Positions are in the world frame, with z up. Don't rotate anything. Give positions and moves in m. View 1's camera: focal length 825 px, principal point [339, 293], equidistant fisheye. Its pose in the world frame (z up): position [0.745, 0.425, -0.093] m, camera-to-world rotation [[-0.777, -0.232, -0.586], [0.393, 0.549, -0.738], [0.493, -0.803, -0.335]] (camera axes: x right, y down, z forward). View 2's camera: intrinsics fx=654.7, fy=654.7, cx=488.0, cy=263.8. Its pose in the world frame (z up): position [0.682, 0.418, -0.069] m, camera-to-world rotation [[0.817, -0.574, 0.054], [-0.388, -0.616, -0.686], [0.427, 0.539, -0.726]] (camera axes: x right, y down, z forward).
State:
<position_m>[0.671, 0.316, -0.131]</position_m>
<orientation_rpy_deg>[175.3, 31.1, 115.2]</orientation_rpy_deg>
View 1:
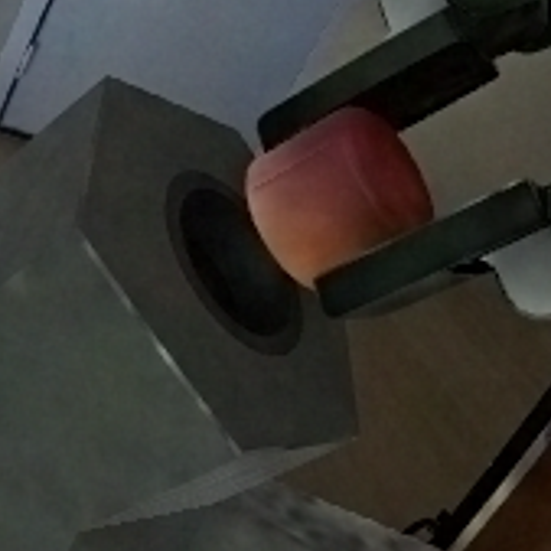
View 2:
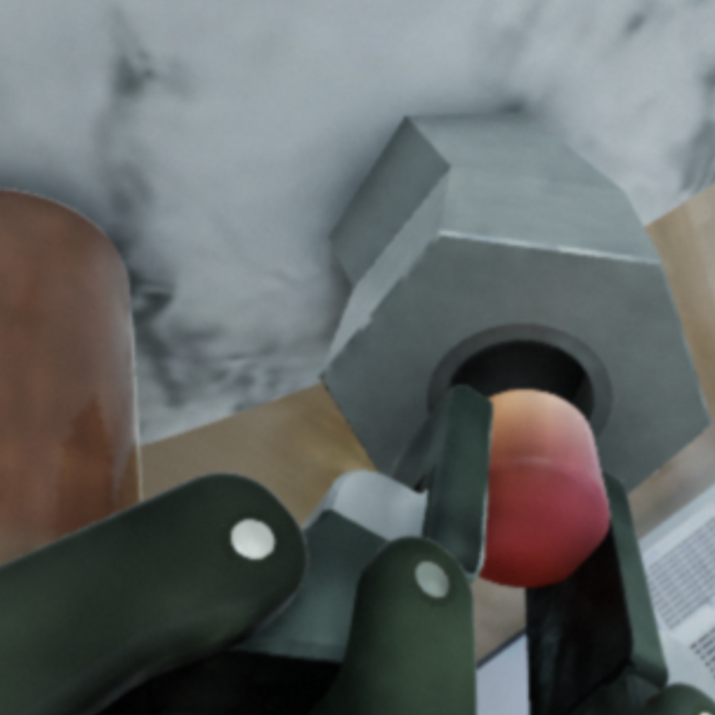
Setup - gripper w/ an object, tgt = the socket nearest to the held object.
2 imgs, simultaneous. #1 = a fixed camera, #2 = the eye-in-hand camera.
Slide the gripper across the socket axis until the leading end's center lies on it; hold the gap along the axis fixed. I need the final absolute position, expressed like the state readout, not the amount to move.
[0.671, 0.317, -0.131]
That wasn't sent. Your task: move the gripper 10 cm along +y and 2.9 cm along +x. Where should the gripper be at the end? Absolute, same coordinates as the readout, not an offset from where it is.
[0.700, 0.416, -0.131]
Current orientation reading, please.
[175.3, 31.1, 115.2]
